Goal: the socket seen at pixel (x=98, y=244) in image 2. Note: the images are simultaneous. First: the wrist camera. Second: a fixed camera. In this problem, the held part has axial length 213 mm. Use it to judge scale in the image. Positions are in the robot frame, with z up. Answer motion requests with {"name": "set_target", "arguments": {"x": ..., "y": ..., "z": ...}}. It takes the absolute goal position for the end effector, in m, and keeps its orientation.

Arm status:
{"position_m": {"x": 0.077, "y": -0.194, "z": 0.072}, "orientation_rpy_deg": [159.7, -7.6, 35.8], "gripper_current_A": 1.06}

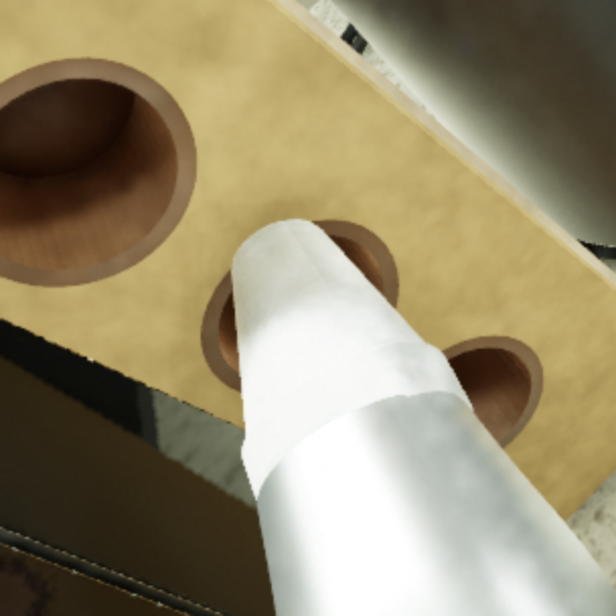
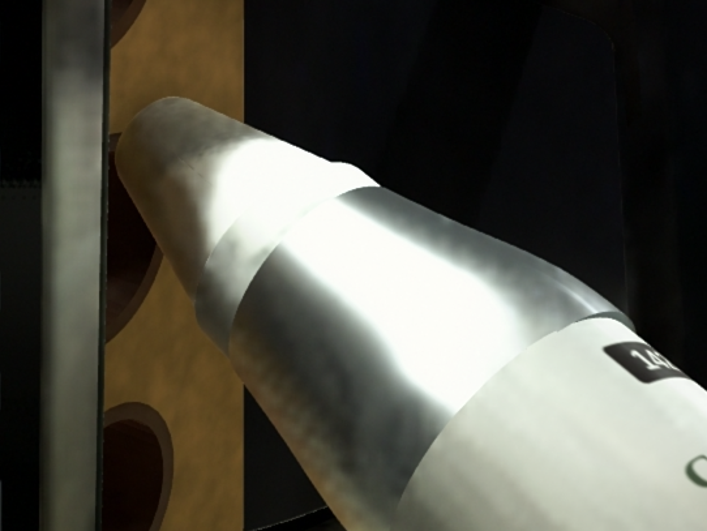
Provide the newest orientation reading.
[159.7, -7.6, 35.8]

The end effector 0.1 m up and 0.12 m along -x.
{"name": "set_target", "arguments": {"x": -0.043, "y": -0.194, "z": 0.172}}
